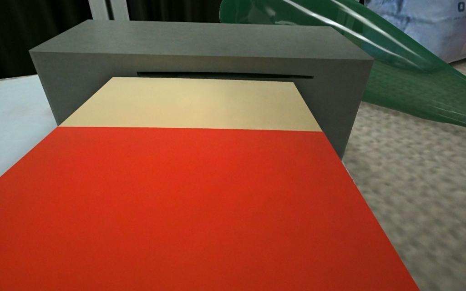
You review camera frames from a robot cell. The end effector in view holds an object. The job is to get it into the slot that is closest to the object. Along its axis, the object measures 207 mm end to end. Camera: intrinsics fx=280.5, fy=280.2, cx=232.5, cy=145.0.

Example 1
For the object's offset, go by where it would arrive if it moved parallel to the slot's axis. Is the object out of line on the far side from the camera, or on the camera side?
On the far side from the camera, 1 mm.
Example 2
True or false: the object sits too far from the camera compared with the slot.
True
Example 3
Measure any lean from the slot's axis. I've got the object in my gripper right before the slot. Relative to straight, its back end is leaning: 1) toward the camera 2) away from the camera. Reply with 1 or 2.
1
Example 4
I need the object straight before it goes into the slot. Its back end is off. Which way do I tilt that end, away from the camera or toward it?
Away from the camera.
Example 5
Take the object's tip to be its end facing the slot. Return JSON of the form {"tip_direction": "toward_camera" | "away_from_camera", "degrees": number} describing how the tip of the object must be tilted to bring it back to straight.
{"tip_direction": "toward_camera", "degrees": 4}
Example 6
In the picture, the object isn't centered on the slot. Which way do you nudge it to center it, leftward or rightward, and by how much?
Rightward, 8 mm
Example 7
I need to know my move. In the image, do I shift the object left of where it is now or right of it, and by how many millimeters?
Right of it, 8 mm
